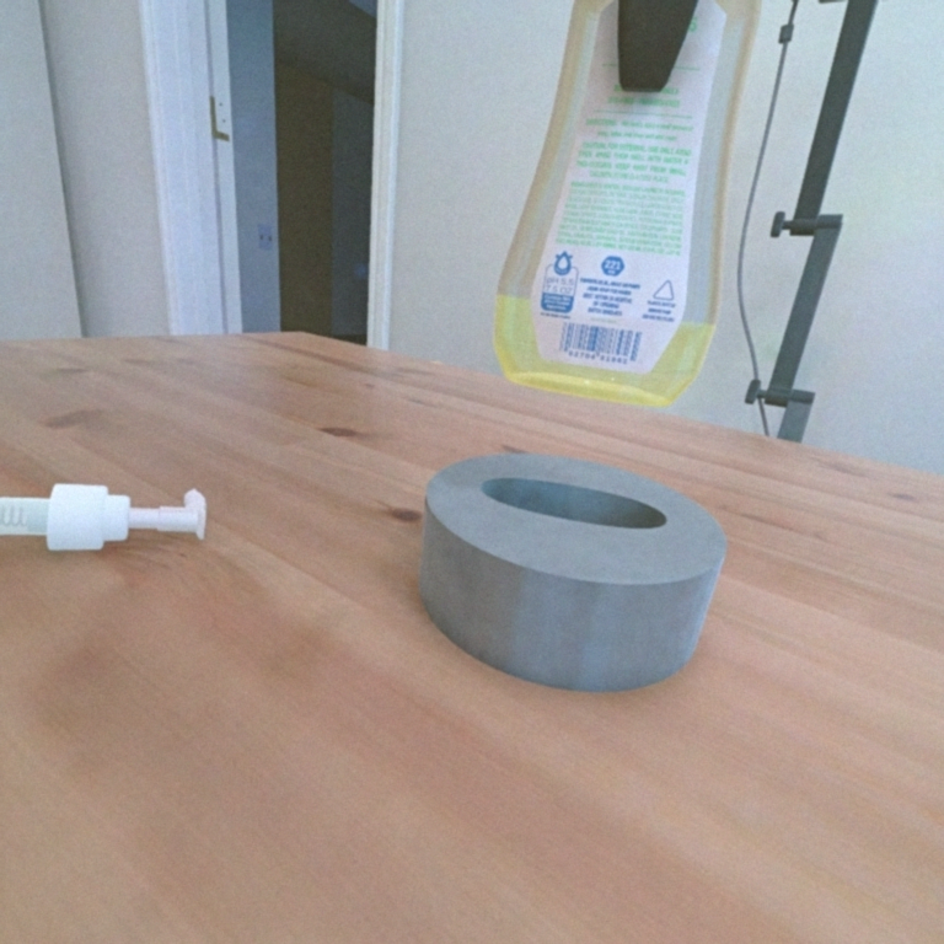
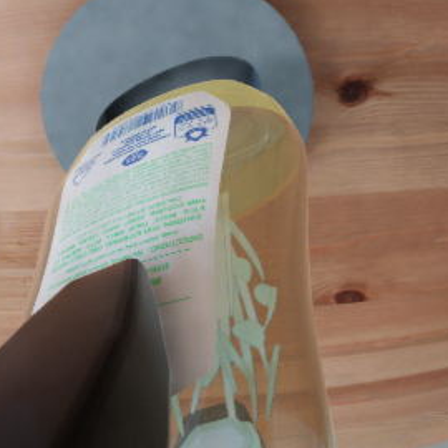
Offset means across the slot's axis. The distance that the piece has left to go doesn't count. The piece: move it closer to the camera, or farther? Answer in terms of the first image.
Farther

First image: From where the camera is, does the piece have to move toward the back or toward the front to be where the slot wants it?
back

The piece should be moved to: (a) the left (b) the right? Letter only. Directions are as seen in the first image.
b

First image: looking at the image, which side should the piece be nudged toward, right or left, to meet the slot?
right
